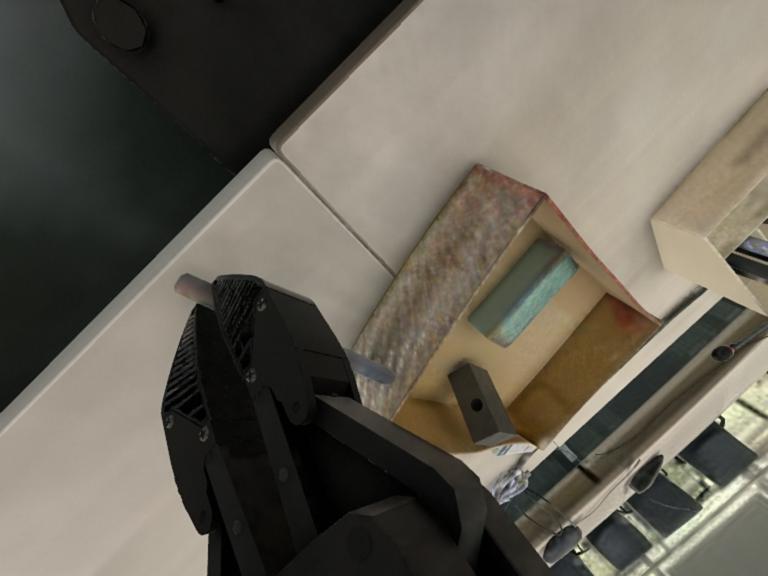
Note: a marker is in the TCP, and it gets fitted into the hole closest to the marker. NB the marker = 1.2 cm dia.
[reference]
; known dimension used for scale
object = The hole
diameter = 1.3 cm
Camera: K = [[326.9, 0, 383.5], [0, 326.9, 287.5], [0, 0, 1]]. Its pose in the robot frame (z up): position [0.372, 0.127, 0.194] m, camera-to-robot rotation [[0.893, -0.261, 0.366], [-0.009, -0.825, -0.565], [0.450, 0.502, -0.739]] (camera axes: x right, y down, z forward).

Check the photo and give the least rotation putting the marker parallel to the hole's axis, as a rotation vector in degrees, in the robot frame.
[4, 5, 3]
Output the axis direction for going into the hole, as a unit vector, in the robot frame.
[0.74, -0.67, 0.00]
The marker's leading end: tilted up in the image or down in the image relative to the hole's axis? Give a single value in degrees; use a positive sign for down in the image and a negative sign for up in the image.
6
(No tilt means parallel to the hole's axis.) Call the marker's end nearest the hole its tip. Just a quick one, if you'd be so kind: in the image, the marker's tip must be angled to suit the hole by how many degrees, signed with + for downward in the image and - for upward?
-6°
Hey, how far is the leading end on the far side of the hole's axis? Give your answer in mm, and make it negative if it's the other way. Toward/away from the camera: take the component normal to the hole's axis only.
-7
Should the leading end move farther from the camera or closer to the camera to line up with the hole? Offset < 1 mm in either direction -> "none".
Farther
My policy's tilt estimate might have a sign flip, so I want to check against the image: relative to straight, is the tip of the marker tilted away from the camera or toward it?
The tip is tilted toward the camera.
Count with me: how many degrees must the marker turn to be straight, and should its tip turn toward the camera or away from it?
4 degrees, away from the camera.
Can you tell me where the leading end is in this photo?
(390, 378)
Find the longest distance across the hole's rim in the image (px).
13
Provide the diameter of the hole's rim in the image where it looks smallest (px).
12
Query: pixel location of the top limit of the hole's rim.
(477, 398)
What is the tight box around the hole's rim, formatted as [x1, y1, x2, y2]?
[471, 398, 482, 411]
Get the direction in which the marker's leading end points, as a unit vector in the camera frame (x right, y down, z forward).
[0.68, 0.46, 0.57]
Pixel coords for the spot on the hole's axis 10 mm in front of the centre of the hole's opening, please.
(471, 403)
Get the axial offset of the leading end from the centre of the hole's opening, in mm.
142
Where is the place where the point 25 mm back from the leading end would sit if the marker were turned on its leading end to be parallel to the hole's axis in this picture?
(365, 371)
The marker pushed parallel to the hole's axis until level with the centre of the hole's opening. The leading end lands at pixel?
(483, 404)
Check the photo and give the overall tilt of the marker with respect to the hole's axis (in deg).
7
